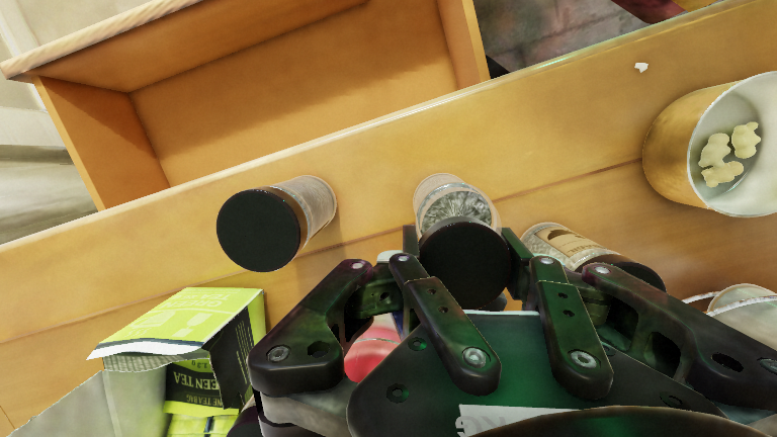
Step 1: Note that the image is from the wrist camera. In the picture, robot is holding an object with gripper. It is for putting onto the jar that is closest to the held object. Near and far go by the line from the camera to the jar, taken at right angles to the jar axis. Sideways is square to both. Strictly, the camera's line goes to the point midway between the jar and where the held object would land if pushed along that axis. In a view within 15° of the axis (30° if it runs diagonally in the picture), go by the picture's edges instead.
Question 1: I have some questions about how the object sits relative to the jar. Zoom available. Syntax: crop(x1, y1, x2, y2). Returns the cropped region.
crop(360, 120, 570, 330)
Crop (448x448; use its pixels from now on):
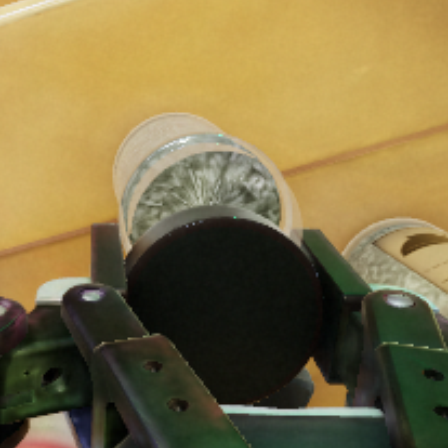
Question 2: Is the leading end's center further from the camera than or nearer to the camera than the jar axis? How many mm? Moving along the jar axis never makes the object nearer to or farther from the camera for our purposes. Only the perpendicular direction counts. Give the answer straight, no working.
further, 12 mm
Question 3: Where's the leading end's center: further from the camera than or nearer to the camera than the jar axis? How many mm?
further, 12 mm
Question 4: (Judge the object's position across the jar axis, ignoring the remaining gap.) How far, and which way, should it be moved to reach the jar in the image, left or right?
8 mm right
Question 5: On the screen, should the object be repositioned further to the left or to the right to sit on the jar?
It should be repositioned further to the right.
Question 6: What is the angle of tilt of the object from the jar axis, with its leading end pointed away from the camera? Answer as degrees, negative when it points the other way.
-1
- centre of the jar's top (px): [205, 220]
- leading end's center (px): [210, 296]
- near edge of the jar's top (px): [163, 146]
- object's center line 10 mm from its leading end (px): [219, 312]
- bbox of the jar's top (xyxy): [120, 135, 292, 300]
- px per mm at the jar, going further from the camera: 3.8
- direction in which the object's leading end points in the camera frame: [0.04, -0.23, 0.97]
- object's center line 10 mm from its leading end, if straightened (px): [218, 312]
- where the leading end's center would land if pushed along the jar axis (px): [200, 274]
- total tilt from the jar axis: 1 degree
